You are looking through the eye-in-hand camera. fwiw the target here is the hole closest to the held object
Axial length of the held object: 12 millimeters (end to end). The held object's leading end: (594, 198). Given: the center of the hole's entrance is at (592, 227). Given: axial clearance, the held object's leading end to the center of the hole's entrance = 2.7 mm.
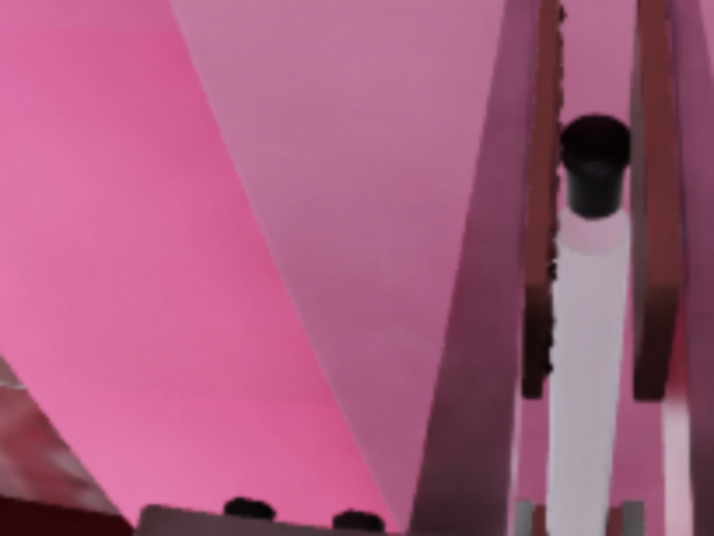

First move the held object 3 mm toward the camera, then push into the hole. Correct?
No. Swing the held object's back end 3.4° away from the camera, pivoting on its leading end. Then make that move, and guide it straight in.
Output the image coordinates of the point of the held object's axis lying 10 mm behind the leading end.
(596, 145)
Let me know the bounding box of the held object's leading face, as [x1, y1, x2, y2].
[565, 176, 623, 220]
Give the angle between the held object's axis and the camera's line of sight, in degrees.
39.1°
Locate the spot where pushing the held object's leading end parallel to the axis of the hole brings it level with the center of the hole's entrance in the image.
(593, 212)
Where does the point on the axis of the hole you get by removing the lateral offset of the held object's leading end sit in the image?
(593, 213)
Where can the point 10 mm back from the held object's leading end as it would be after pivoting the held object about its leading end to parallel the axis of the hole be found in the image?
(596, 142)
